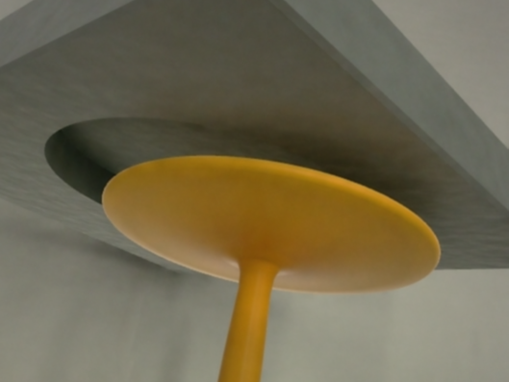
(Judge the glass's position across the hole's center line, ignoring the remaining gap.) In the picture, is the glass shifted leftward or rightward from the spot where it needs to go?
It's shifted rightward.

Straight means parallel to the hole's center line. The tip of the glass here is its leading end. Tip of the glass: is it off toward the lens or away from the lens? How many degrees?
Away from the lens, 3°

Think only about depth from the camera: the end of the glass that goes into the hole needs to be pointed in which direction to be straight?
Toward the camera

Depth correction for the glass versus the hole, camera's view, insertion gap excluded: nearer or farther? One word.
farther

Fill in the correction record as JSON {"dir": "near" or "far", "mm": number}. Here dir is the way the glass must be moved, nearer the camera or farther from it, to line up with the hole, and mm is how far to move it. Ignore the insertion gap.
{"dir": "far", "mm": 6}

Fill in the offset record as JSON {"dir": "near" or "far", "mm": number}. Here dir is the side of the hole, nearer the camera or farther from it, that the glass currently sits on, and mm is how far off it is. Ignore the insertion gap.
{"dir": "near", "mm": 6}
